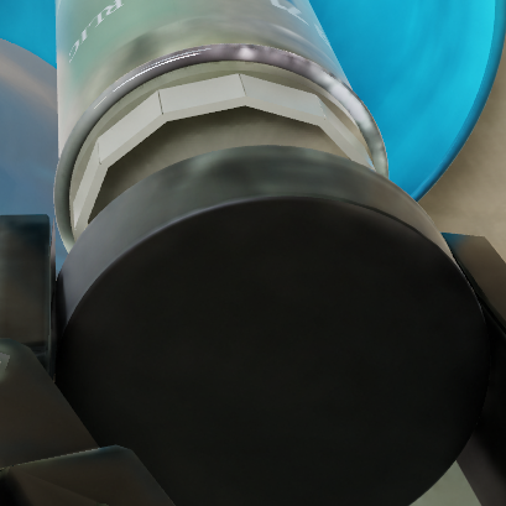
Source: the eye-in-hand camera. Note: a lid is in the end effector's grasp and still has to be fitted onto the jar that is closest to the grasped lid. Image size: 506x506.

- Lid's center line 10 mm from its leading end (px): [265, 376]
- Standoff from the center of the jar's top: 27 mm
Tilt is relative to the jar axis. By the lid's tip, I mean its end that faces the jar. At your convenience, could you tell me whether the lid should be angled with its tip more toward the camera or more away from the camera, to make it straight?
Toward
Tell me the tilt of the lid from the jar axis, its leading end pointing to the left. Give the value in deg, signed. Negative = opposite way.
2
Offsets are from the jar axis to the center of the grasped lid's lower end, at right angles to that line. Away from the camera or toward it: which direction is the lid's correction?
Away from the camera.
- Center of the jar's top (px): [228, 234]
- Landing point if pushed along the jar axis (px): [222, 212]
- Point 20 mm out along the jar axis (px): [249, 318]
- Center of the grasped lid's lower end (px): [251, 329]
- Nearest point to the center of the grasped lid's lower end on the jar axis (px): [257, 353]
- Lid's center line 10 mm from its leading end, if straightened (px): [264, 381]
